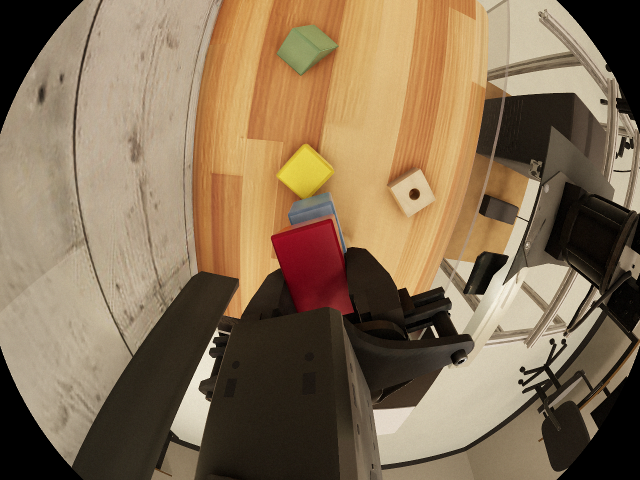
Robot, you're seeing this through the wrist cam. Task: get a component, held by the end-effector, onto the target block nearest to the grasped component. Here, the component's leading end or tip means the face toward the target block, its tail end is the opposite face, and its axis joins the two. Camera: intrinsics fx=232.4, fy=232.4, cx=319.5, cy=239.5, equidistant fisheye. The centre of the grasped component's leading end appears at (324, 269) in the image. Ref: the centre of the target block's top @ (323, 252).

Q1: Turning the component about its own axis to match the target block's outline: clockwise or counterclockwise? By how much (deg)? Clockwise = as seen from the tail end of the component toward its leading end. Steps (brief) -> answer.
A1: Across its leading end, its midline runs from (300, 275) to (348, 263)
Matched to the target block, that would run from (300, 275) to (348, 263)
So it's rolled about 0°
Final answer: 0°
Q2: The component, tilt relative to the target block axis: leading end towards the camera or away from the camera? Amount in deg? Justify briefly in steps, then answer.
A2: If it were straight, the component would be seen about 32° from end-on
It's seen about 20° from end-on
Its tail end leans 32 - 20 = 12° towards the camera, so its leading end points away from the camera
Final answer: Away, 12°
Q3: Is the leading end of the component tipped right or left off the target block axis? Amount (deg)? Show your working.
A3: Leading end at (324, 269)
20 mm back along its center line: (321, 282)
If it were straight, that would be at (324, 290)
The difference has a component of 3.0 px left
At about 1.99 px/mm, that's 3.0 / 1.99 = 1.5 mm
Its tail end leans asin(1.5 / 20) = 4° that way, so its leading end points right
Final answer: Right, 4°
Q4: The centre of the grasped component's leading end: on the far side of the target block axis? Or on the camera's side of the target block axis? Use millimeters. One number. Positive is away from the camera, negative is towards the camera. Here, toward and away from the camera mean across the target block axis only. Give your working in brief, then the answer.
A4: Leading end at (324, 269), target block at (323, 252)
Gap along the axis ≈ 12.4 mm
Pushed straight on, it lands at (323, 259)
Its miss has a component of 7.0 px away from the camera
Scale that way ≈ 1.41 px/mm
Offset = 7.0 / 1.41 = 5.0 mm
Final answer: +5.0
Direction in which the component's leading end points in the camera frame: [0.09, -0.21, 0.97]
